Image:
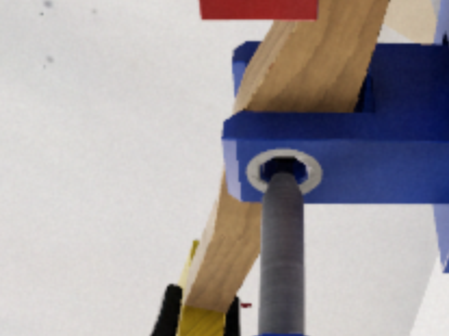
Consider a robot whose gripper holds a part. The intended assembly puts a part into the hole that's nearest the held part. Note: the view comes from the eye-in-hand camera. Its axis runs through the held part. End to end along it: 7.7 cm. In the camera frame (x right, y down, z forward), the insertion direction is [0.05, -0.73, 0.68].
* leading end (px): (283, 178)
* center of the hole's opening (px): (284, 173)
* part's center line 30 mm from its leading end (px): (281, 323)
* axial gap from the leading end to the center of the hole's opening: 2 mm
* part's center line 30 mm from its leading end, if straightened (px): (279, 318)
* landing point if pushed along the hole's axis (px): (283, 171)
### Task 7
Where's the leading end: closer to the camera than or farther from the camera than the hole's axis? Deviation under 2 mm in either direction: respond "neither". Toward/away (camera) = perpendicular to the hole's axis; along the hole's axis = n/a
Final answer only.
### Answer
neither
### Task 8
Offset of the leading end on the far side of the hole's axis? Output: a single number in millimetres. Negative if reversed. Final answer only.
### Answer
-1
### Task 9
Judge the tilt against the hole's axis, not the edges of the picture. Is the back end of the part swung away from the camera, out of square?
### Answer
Yes
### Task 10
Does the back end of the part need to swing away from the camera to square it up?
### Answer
No
